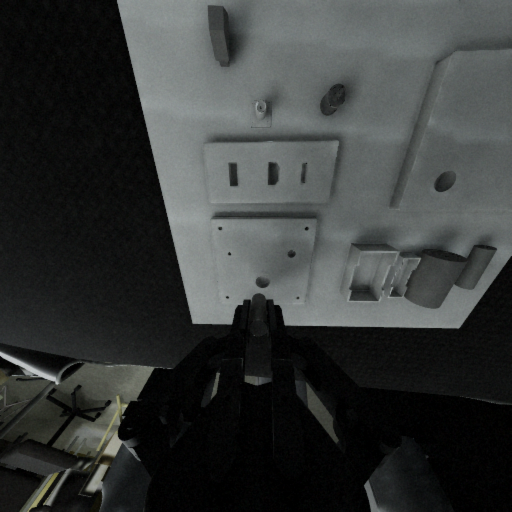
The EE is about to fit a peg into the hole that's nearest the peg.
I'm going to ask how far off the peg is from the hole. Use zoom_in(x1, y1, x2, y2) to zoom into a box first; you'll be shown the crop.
zoom_in(190, 260, 300, 370)
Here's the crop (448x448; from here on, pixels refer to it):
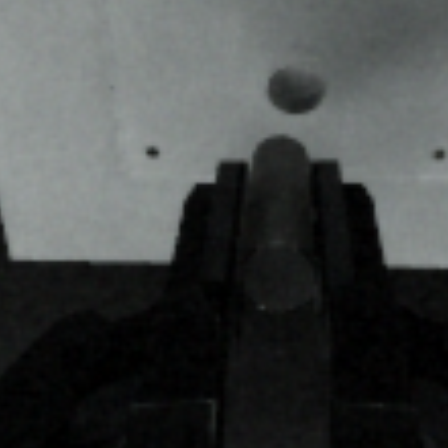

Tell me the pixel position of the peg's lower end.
[280, 161]

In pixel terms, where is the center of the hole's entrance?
[296, 90]

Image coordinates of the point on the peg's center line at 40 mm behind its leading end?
[278, 250]

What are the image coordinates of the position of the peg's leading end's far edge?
[280, 188]

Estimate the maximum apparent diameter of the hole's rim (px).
57 px

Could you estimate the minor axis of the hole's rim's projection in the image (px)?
48 px

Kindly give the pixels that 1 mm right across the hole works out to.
3.4

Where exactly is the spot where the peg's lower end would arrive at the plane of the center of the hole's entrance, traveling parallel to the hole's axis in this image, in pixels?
[281, 116]

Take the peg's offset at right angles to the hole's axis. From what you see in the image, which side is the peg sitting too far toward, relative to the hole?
The left

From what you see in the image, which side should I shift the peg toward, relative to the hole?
The right

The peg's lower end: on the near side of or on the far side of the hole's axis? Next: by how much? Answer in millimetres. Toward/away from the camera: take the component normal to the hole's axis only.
Far side, 9 mm

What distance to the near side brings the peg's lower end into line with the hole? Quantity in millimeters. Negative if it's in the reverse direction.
9

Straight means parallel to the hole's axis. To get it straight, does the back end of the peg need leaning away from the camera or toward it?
Away from the camera

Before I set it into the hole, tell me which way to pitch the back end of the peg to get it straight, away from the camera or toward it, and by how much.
Away from the camera by 12°
